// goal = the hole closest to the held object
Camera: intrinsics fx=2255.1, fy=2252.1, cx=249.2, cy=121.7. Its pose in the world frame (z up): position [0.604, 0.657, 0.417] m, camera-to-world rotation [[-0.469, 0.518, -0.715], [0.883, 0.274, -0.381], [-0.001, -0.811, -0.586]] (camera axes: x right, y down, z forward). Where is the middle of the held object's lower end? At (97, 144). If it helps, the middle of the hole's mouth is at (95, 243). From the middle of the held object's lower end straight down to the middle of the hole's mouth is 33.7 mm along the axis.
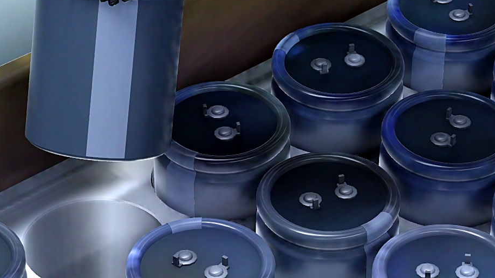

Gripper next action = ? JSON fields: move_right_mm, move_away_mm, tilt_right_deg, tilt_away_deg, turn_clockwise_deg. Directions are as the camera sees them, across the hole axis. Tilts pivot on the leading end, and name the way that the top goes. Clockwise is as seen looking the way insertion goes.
{"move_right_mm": -2.0, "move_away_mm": 0.7, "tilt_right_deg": -8, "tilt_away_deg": -23, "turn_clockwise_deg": 0}
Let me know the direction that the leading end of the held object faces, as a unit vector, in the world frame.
[0.39, 0.10, -0.91]
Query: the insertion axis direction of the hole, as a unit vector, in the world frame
[0.00, 0.00, -1.00]
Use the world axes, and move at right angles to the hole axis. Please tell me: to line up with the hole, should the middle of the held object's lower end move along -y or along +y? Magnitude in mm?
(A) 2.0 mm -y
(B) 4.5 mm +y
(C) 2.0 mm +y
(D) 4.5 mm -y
A
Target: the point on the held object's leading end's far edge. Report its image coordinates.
(92, 127)
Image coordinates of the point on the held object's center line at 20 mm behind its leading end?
(104, 69)
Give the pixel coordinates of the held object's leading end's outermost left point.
(24, 138)
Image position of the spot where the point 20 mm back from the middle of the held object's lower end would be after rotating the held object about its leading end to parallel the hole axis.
(94, 81)
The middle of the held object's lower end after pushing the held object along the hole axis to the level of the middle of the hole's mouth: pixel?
(102, 244)
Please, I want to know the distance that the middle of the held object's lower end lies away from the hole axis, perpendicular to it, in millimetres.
2.1 mm
